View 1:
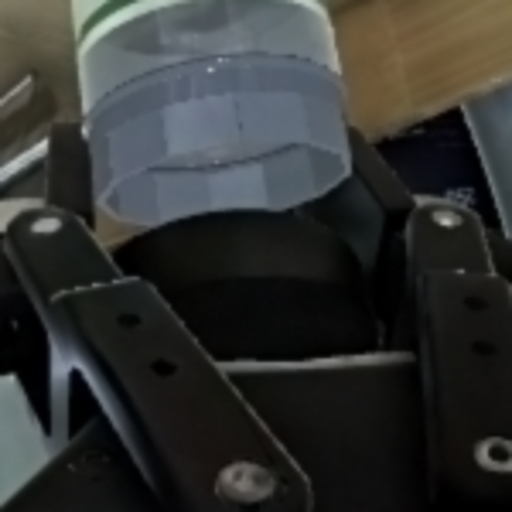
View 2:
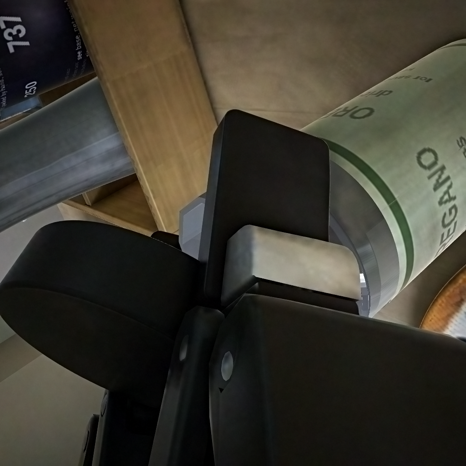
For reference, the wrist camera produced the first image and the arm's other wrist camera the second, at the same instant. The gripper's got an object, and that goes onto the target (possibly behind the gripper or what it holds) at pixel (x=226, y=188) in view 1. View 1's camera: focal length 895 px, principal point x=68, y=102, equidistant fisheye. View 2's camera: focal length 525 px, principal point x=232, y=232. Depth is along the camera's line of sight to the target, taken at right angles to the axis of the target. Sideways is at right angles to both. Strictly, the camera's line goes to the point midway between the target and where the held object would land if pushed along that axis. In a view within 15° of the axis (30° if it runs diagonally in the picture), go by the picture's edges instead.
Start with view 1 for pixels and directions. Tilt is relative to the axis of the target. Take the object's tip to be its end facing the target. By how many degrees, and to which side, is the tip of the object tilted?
2° to the left
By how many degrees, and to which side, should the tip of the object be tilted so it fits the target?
2° to the right
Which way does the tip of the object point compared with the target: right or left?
Left
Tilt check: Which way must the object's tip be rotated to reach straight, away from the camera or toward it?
The tip must be rotated 28° toward the camera.
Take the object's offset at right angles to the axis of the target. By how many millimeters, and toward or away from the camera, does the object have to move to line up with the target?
8.7 mm toward the camera.
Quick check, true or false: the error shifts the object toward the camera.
False
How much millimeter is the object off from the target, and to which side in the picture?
3.6 mm to the left
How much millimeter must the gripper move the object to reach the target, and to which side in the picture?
3.6 mm to the right
